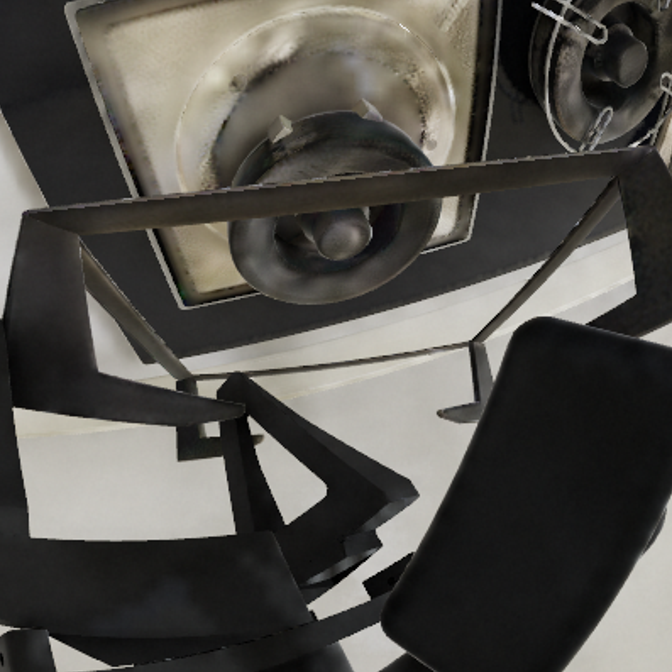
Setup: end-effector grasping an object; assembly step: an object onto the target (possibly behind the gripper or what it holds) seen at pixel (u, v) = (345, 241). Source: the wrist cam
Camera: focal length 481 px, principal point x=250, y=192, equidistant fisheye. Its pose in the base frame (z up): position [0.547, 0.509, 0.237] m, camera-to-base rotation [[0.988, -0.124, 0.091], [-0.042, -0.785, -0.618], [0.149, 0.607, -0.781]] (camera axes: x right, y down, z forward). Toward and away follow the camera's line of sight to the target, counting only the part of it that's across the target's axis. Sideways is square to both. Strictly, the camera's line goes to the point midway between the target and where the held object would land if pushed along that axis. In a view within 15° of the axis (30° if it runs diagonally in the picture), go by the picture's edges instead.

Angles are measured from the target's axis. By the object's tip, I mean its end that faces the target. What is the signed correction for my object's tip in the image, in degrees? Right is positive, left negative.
-11°
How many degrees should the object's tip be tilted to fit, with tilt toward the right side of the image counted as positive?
-11°
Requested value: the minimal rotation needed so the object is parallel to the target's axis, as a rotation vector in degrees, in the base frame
[-17, 5, 0]
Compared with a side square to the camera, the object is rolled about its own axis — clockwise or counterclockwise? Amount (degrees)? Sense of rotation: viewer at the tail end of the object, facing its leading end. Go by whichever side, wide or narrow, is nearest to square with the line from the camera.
8° clockwise
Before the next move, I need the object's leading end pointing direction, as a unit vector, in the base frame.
[0.09, 0.29, -0.95]
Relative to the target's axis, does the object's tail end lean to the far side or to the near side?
far side
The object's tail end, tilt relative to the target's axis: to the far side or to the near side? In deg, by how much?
14° to the far side
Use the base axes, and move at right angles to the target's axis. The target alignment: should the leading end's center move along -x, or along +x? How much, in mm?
11.0 mm +x
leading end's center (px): x=349, y=310
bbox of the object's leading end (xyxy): [17, 143, 659, 379]
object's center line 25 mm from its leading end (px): x=356, y=359
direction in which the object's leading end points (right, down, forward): [-0.06, -0.82, 0.58]
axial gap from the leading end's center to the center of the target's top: 44.1 mm
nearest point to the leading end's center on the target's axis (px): x=371, y=303
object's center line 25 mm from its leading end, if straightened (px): x=364, y=352
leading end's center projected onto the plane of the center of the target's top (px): x=326, y=248
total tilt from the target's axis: 18°
